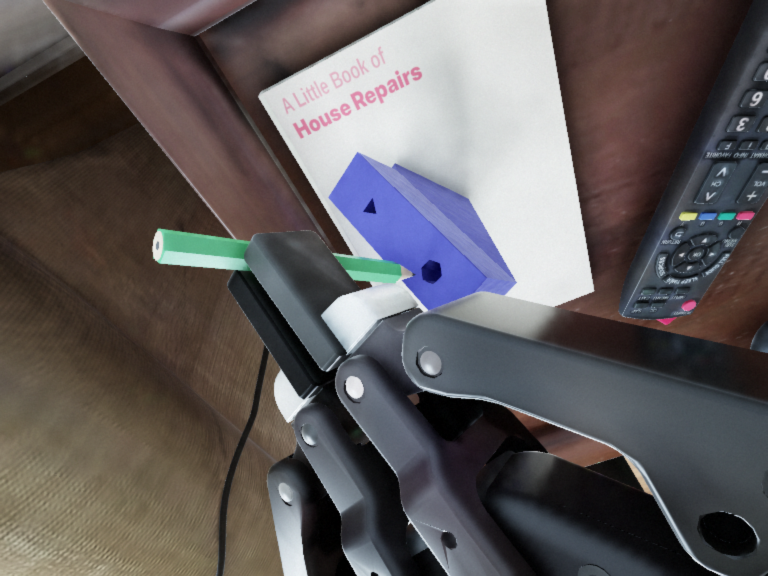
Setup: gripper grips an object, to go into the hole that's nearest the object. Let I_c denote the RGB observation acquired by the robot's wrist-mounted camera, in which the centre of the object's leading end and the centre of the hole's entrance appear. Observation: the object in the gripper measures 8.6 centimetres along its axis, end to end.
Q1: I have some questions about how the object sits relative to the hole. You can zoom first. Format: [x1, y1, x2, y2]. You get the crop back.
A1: [360, 200, 490, 330]
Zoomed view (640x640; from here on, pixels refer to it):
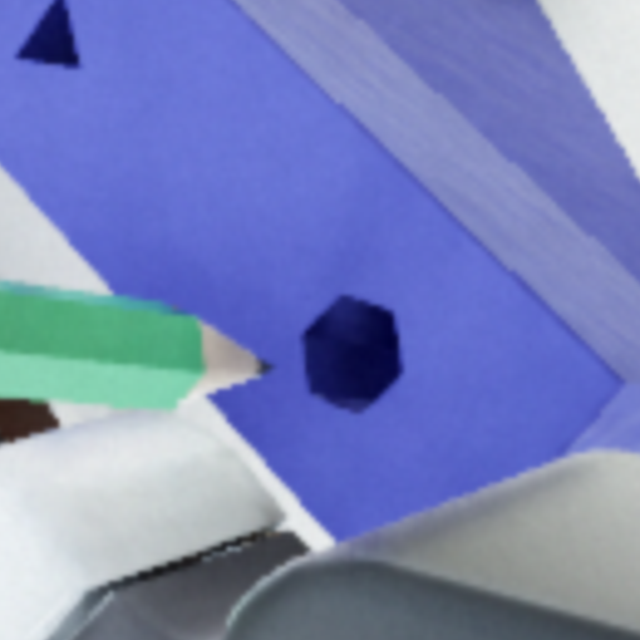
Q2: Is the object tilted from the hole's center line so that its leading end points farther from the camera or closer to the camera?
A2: closer
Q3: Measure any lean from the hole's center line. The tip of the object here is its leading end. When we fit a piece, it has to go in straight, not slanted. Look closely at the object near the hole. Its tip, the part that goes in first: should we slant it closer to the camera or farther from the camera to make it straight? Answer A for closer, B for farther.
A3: B
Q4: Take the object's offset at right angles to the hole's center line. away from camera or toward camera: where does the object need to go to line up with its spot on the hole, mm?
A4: toward camera, 5.7 mm
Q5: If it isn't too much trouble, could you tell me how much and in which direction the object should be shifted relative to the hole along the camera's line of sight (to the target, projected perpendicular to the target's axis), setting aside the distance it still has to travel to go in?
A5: 5.7 mm toward the camera
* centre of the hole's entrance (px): (351, 354)
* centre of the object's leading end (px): (271, 368)
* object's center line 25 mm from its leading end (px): (22, 340)
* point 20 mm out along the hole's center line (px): (197, 331)
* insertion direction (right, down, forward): [0.59, 0.04, 0.81]
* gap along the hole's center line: 1.4 mm
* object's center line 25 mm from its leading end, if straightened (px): (65, 341)
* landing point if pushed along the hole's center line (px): (281, 369)
